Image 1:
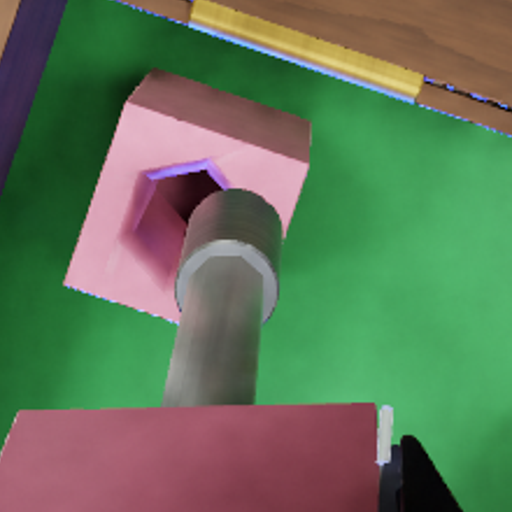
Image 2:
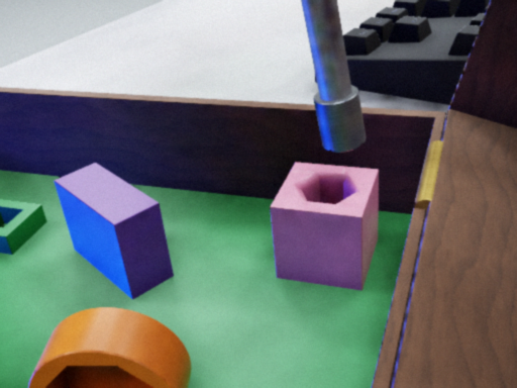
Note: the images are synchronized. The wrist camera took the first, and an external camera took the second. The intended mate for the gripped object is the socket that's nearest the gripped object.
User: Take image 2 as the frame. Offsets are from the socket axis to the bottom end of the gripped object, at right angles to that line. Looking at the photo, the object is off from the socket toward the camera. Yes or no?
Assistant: Yes
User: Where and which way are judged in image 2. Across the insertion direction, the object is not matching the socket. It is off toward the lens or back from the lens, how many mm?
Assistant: Toward the lens, 7 mm.
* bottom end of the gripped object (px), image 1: [235, 232]
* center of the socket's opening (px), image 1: [186, 225]
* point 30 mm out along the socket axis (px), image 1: [156, 309]
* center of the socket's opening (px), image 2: [325, 187]
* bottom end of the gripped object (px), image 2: [344, 141]
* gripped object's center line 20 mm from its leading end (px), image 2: [331, 71]
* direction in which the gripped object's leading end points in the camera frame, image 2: [0.23, 0.83, 0.52]
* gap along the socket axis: 18 mm
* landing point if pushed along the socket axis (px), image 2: [345, 200]
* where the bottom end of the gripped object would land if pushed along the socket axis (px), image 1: [245, 189]
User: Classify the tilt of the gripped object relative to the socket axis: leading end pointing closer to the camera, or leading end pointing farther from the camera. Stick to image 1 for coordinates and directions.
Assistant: closer
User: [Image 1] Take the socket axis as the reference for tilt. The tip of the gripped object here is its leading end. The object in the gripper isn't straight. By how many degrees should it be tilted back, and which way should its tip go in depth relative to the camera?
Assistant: 7.6°, tip away from the camera
